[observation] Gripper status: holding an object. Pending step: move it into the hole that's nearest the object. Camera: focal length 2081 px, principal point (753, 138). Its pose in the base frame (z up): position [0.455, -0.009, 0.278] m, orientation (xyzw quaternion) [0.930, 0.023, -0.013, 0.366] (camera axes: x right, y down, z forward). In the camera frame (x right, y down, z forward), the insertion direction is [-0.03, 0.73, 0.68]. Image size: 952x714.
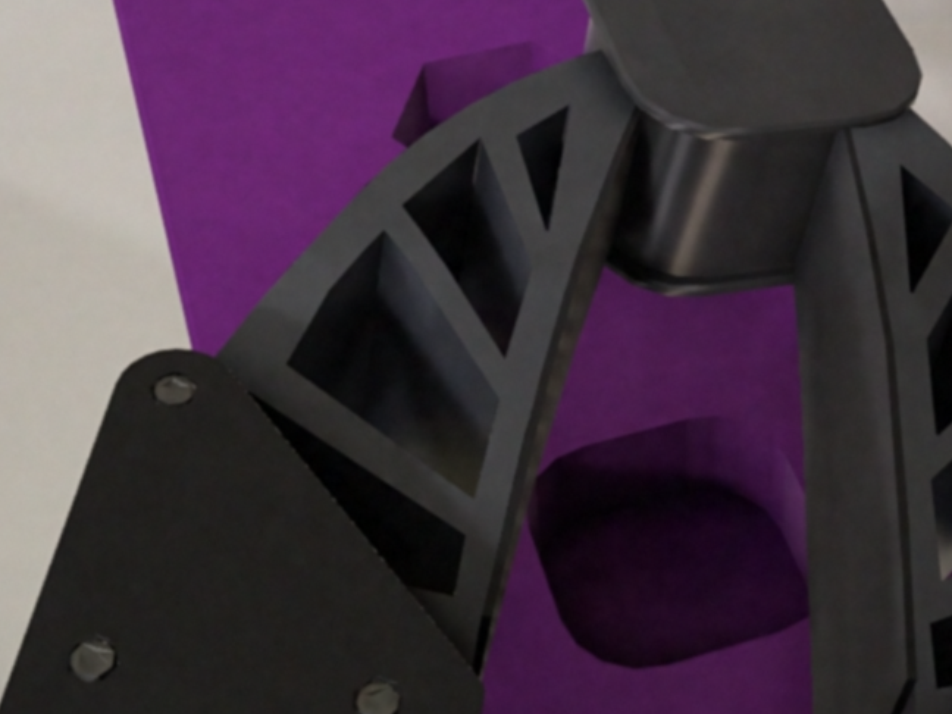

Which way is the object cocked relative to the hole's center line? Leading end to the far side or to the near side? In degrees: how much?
near side, 1 deg
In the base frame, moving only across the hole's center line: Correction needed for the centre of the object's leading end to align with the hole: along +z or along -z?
+z
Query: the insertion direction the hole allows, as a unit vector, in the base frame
[0.00, -1.00, 0.00]
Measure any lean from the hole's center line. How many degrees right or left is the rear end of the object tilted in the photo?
10° right.
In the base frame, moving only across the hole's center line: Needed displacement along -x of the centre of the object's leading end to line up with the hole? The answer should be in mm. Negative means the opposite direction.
1.6
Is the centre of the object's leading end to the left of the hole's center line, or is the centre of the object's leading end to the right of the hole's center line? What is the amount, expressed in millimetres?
right, 2.2 mm
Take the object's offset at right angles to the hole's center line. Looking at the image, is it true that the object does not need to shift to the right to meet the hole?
Yes
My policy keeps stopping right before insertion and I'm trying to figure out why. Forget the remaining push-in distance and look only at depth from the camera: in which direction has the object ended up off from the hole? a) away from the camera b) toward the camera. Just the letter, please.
a
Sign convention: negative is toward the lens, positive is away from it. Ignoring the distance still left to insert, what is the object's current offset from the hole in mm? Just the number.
12.5
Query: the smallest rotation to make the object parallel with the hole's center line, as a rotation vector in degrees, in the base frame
[2, 0, 10]
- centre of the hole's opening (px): (677, 535)
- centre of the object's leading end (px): (706, 193)
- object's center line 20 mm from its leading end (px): (749, 28)
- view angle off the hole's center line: 36 deg
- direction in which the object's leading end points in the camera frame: [-0.20, 0.73, 0.65]
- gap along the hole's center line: 35.6 mm
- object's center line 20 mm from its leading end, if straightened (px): (711, 28)
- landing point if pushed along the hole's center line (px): (701, 437)
